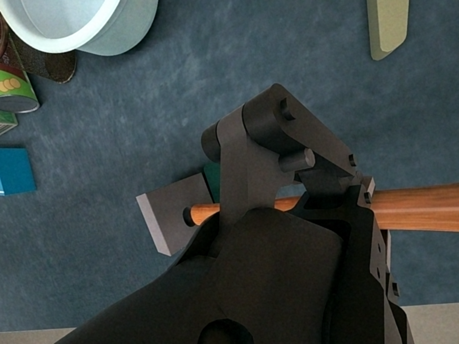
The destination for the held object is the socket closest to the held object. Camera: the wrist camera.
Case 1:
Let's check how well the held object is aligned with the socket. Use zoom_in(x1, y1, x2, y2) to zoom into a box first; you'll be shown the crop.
zoom_in(140, 160, 240, 260)
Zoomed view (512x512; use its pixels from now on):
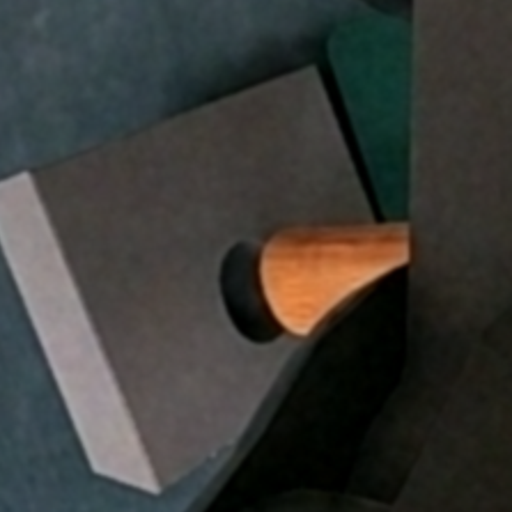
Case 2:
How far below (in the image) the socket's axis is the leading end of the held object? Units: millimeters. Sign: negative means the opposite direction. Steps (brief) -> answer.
Leading end at (293, 281), socket at (257, 291)
Gap along the axis ≈ 15.5 mm
Pushed straight in, it lands at (265, 282)
Its miss has a component of 8.0 px toward the top of the picture
Scale that way ≈ 3.65 px/mm
Offset = 8.0 / 3.65 = 2.2 mm
=> -2.2
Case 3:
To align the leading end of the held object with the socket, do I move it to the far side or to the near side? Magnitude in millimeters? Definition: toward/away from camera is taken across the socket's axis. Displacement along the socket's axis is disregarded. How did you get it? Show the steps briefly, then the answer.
Leading end at (293, 281), socket at (257, 291)
Gap along the axis ≈ 15.5 mm
Pushed straight in, it lands at (265, 282)
Its miss has a component of 7.9 px to the far side
Scale that way ≈ 3.18 px/mm
Offset = 7.9 / 3.18 = 2.5 mm
=> 2.5 mm to the near side
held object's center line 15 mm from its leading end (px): (325, 279)
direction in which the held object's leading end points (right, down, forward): [-0.67, 0.20, 0.71]
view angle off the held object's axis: 32°
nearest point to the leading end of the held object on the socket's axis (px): (285, 289)
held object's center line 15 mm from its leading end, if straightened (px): (324, 279)
